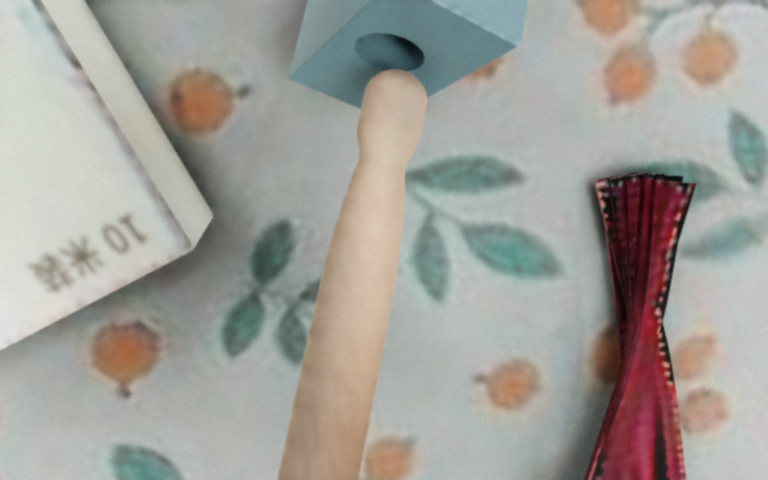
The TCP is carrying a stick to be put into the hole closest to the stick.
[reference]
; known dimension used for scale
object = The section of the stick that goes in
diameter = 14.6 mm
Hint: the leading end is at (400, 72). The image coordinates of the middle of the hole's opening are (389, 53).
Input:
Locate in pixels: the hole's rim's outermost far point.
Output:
(386, 70)

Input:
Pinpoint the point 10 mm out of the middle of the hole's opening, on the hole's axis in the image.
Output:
(380, 92)

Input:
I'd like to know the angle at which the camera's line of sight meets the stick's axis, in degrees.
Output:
65°

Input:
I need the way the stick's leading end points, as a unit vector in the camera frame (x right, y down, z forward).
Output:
[0.19, -0.96, 0.18]

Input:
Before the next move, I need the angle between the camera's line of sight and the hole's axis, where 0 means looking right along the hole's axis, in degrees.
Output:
61°

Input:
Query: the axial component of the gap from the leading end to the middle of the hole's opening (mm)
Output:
2.9 mm

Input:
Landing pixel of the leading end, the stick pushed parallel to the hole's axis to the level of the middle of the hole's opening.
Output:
(403, 61)

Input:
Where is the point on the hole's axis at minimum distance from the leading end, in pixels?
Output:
(386, 64)

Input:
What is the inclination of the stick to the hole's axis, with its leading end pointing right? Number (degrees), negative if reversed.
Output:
0

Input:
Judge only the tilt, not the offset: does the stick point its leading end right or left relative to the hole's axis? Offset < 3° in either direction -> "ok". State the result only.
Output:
ok

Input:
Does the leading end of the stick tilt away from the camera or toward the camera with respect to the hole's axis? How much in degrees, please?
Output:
Toward, 3°

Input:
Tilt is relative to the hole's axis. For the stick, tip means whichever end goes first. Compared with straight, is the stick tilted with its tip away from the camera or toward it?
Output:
It's tilted with its tip toward the camera.

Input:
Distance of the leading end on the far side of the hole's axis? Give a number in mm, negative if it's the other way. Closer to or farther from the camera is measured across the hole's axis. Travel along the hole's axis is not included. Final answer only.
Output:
2.3
